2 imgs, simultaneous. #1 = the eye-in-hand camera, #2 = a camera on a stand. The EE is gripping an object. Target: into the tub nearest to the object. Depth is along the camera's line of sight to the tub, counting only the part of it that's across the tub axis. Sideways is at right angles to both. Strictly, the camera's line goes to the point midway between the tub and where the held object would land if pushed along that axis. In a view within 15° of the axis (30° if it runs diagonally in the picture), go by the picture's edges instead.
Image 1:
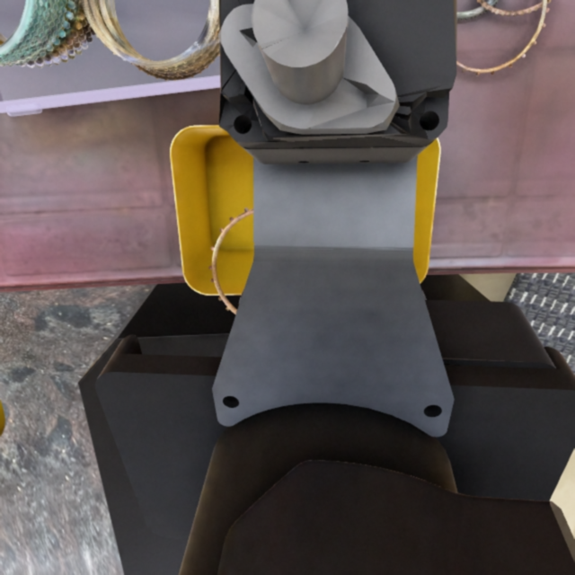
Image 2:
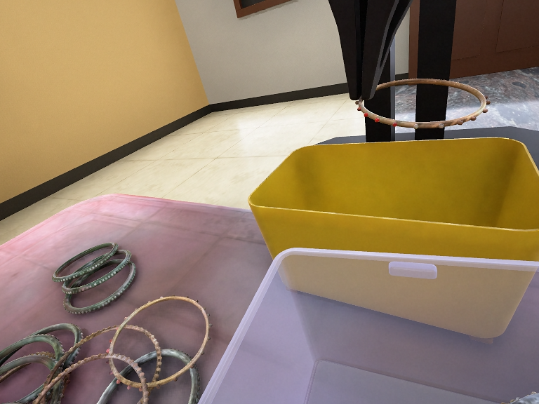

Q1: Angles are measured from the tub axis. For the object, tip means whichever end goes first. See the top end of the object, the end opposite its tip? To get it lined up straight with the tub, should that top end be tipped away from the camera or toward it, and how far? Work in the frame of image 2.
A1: Away from the camera, 8 degrees.

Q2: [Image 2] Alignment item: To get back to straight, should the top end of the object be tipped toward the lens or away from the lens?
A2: The top end should be tipped 8° away from the lens.

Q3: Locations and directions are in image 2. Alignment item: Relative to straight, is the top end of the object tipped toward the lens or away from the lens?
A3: The top end is tipped 8° toward the lens.

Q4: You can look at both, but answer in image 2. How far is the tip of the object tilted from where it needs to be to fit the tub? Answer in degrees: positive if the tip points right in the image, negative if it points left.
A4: -8°

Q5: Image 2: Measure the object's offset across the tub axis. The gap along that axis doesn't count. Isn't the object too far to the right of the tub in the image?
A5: Yes

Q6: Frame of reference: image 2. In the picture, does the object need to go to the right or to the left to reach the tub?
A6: It needs to go to the left.

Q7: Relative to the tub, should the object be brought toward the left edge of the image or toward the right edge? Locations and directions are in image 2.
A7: It should be brought toward the left edge.

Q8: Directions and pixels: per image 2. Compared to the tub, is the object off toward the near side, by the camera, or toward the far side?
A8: Toward the far side, 16 mm.

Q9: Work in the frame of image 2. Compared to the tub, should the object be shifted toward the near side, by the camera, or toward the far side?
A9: Toward the near side, 16 mm.
